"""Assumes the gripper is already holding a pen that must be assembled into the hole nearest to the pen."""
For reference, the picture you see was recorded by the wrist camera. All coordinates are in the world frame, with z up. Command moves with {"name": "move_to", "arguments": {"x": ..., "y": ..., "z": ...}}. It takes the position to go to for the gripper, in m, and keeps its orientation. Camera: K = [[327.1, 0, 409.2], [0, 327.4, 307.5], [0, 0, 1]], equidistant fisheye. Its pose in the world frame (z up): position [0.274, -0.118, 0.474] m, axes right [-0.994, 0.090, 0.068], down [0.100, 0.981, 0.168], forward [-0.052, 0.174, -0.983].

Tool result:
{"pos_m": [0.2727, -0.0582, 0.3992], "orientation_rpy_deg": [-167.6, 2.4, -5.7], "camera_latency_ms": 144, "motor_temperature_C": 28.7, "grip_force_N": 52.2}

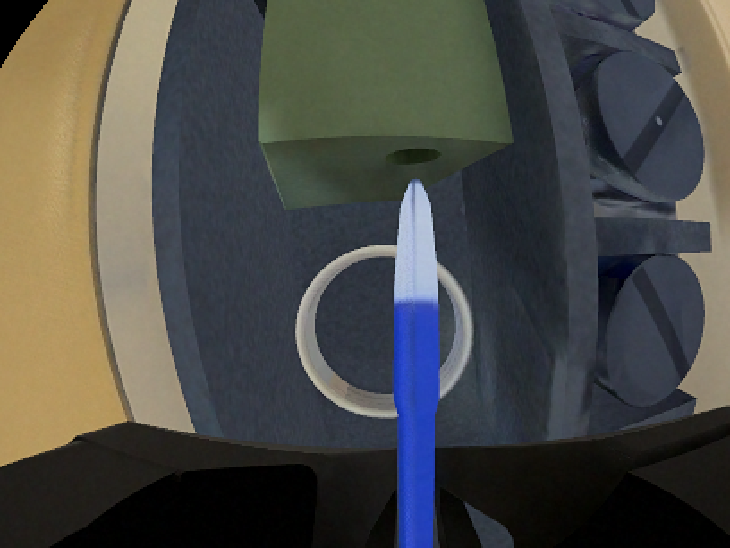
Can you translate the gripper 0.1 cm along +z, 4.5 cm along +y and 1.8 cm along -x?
{"name": "move_to", "arguments": {"x": 0.2547, "y": -0.0132, "z": 0.4002}}
